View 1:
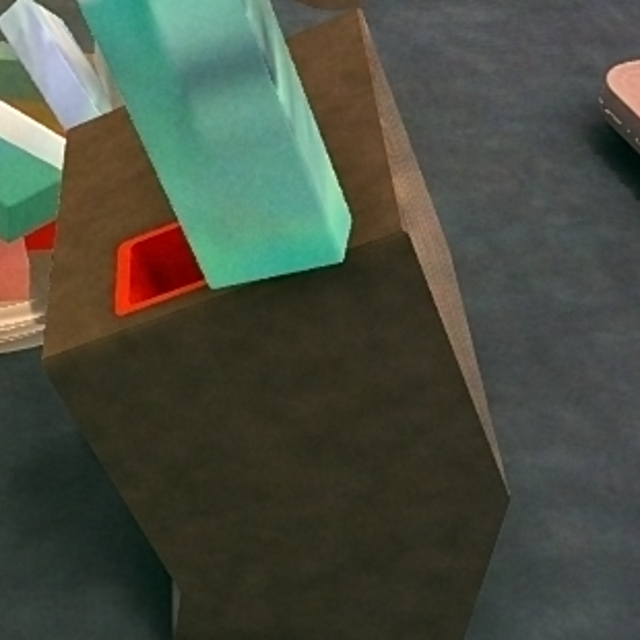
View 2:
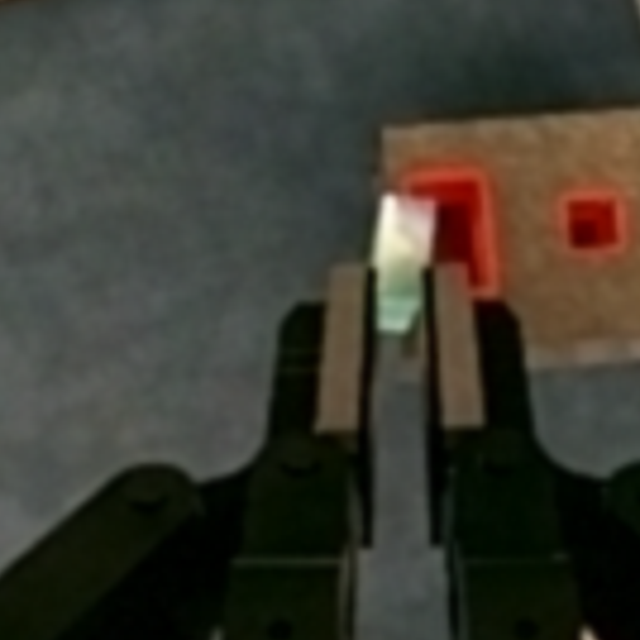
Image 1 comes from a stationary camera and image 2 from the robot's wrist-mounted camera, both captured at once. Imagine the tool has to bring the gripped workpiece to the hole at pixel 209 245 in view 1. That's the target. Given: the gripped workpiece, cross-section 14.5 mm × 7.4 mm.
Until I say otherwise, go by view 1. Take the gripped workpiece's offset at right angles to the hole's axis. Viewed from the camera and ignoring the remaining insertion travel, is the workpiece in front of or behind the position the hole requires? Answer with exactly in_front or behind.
in_front

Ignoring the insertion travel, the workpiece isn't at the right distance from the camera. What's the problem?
It's too close to the camera.

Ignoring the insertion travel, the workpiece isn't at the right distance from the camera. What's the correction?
Move it farther from the camera.

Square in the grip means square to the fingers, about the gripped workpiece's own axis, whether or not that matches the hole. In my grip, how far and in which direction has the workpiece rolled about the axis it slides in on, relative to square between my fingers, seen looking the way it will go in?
7° clockwise

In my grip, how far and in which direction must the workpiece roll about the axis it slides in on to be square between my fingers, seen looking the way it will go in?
7° counterclockwise

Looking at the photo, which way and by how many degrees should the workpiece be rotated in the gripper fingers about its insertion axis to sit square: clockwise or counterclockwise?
counterclockwise, 7°

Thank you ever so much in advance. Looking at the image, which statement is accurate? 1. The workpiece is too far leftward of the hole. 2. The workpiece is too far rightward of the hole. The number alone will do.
2

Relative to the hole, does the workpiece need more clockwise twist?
No.

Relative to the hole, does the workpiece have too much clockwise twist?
Yes.
